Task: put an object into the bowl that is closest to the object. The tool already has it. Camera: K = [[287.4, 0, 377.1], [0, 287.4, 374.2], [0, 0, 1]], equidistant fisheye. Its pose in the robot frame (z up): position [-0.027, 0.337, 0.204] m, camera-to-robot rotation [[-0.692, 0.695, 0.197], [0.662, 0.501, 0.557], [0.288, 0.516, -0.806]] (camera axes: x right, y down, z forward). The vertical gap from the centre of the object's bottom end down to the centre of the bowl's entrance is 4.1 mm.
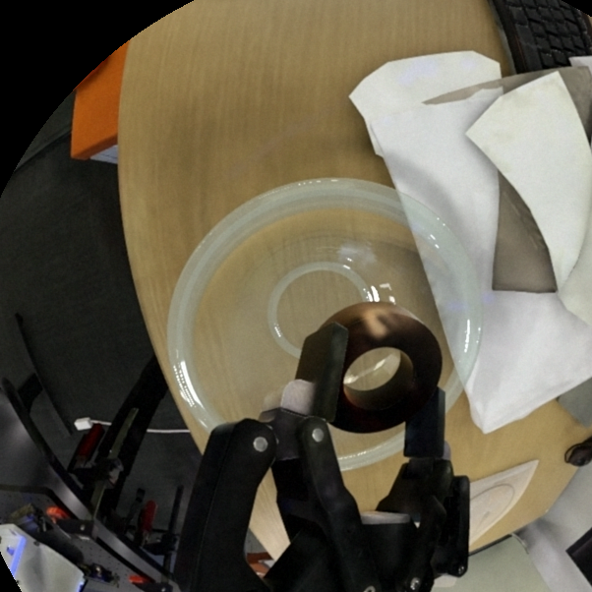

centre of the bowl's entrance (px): (338, 362)
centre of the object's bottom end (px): (368, 361)
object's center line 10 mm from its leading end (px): (374, 371)
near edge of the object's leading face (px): (345, 306)
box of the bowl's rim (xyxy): [183, 199, 471, 466]
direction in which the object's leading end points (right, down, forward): [-0.31, -0.52, 0.80]
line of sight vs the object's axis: 34°
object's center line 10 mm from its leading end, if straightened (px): (374, 371)
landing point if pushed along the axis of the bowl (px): (366, 358)
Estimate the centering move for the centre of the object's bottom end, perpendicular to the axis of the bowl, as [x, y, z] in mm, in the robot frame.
[11.0, -10.5, 0.0]
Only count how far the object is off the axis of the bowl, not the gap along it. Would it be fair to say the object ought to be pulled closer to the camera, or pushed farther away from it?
pulled
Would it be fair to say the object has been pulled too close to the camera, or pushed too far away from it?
pushed
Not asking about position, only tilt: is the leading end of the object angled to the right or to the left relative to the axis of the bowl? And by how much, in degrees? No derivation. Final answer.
1° left
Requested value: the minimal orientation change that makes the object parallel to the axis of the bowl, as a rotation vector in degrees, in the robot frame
[1, 1, 0]
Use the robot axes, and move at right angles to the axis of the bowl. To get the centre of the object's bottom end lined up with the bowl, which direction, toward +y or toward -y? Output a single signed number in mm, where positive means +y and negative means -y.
-10.5
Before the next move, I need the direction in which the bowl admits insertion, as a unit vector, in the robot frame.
[0.00, 0.00, -1.00]
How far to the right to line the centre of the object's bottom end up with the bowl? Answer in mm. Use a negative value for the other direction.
-14.4
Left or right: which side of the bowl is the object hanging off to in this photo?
right
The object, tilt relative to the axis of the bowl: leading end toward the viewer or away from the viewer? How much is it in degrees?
1° toward
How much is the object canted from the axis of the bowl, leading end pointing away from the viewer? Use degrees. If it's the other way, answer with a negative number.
-1
